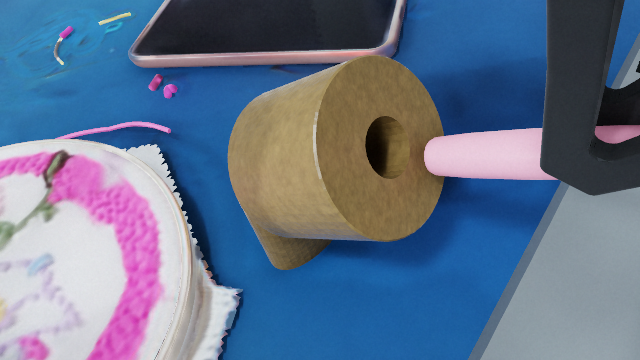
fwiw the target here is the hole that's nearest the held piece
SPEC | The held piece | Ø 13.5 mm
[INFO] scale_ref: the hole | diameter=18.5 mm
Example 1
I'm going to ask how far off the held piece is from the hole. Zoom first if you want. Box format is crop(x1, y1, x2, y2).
crop(280, 20, 530, 270)
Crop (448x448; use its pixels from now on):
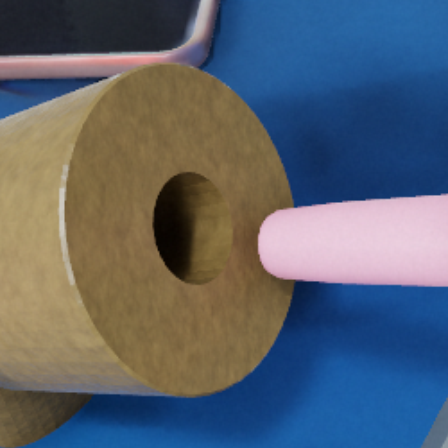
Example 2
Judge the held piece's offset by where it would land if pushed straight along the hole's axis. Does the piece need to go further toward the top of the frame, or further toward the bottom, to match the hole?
Further toward the top
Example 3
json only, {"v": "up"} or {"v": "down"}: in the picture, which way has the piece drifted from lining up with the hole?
{"v": "down"}
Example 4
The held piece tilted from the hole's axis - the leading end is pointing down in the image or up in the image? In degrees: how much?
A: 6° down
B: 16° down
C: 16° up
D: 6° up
D
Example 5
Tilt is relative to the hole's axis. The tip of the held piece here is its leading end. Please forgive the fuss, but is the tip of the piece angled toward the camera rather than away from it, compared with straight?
Yes
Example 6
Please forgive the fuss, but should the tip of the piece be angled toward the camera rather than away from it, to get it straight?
No
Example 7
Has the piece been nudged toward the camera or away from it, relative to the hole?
Away from it
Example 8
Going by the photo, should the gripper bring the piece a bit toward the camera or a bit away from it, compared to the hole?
A bit toward the camera, 15.5 mm.
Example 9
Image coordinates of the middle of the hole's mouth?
(194, 228)
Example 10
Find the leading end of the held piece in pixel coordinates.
(275, 244)
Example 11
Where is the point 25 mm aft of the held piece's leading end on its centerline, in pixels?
(418, 241)
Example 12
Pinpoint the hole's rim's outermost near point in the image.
(153, 233)
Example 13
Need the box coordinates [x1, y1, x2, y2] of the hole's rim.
[152, 171, 232, 285]
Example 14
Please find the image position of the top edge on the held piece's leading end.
(273, 209)
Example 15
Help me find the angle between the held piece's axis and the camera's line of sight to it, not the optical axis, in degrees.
57°
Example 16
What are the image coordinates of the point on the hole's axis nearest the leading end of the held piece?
(210, 225)
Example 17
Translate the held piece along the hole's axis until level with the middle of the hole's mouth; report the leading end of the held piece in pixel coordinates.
(258, 246)
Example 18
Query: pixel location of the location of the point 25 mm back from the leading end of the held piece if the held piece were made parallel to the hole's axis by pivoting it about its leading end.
(409, 226)
